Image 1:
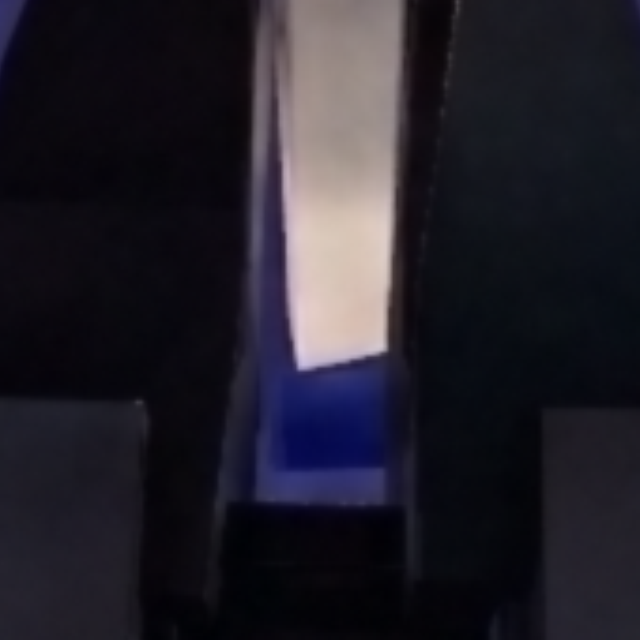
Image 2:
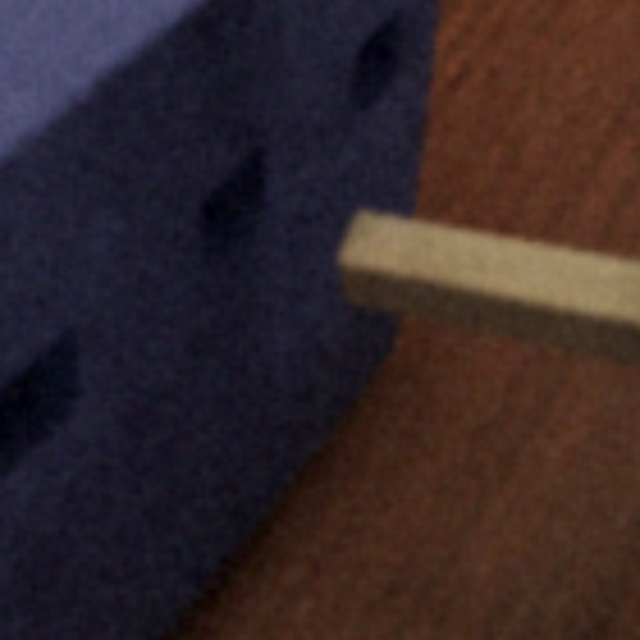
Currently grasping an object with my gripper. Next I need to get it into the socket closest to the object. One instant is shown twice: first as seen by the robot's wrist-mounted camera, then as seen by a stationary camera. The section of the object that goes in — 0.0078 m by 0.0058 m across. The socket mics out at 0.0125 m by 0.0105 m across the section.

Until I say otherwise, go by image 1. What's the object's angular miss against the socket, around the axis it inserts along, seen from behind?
8 degrees counterclockwise
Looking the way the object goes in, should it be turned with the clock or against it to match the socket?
With it
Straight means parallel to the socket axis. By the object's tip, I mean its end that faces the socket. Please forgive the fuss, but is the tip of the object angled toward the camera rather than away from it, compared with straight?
No
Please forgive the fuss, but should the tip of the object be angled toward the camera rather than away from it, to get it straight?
Yes
